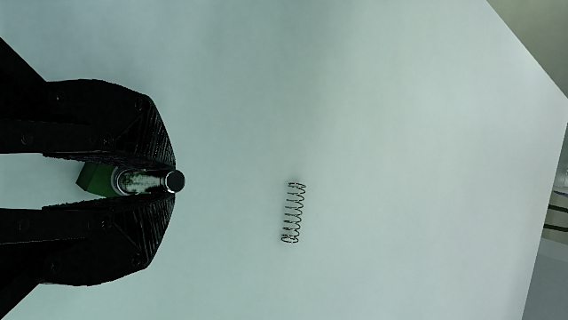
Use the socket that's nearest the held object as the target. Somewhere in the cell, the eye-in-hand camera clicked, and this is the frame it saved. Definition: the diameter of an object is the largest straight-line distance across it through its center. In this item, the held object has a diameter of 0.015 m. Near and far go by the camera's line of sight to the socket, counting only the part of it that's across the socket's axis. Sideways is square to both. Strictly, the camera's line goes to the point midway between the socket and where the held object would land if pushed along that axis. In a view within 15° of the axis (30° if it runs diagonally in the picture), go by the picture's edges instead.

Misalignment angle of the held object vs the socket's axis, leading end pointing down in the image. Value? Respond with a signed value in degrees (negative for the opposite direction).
10

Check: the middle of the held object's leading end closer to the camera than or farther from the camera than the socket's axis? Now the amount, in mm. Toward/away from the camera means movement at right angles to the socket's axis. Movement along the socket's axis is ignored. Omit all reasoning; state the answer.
closer, 2.5 mm

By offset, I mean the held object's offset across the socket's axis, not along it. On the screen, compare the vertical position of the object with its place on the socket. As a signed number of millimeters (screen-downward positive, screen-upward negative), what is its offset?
+1.9 mm

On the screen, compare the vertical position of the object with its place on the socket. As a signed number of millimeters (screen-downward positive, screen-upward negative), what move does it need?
-1.9 mm

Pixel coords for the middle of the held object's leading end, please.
[128, 181]

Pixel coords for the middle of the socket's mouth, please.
[130, 178]

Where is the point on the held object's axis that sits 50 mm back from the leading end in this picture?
[167, 181]

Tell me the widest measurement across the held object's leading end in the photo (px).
28 px

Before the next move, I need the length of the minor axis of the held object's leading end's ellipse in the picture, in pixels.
27 px

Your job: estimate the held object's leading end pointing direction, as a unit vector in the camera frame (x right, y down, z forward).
[-0.66, 0.05, 0.75]

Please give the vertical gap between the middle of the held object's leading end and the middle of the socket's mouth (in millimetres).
7.8 mm

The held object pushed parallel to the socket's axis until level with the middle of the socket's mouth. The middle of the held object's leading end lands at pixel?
[124, 179]

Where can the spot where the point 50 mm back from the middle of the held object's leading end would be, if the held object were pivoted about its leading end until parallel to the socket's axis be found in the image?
[164, 201]

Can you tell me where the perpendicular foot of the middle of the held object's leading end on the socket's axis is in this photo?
[134, 181]

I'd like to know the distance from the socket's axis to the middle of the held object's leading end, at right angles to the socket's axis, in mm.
3.2 mm
